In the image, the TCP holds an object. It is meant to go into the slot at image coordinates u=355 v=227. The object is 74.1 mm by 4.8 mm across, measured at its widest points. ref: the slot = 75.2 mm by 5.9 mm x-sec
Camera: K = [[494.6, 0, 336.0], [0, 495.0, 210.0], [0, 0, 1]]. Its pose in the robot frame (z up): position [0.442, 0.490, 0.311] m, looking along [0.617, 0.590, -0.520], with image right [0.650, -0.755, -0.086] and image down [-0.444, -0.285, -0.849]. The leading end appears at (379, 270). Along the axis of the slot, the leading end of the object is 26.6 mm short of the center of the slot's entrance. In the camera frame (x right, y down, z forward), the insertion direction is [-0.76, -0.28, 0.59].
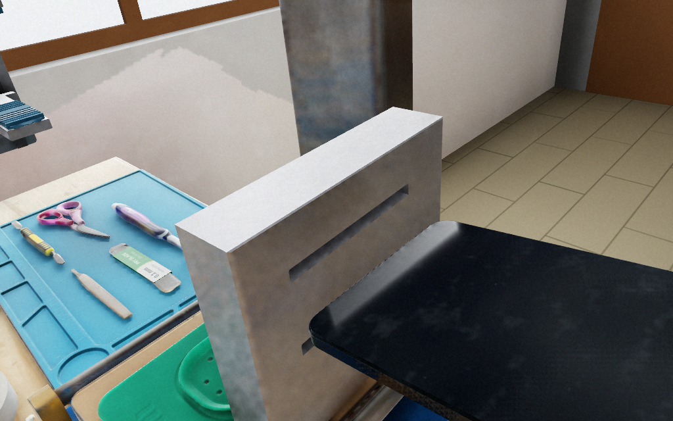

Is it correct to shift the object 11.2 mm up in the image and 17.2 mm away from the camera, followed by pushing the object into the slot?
No. Tilt the object's tail end 4 degrees down in the image and 7 degrees away from the camera, pivoting on its leading end. Then make that move, and slide it straight in.

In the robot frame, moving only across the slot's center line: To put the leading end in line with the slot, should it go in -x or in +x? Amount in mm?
+x, 20.2 mm

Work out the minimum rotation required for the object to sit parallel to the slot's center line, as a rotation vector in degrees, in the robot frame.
[8, 0, 3]

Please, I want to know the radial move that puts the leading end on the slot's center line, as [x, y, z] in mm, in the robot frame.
[20.2, 0.0, -3.6]

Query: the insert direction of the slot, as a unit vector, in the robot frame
[0.00, 1.00, 0.00]

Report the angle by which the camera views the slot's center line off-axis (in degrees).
57 degrees

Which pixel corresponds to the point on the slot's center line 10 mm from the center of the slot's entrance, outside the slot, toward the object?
(375, 235)

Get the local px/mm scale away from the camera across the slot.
1.4

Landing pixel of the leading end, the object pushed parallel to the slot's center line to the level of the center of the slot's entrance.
(321, 244)

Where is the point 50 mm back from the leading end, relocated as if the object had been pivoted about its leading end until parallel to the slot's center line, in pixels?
(522, 333)

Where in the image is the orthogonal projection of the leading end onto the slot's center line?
(412, 249)
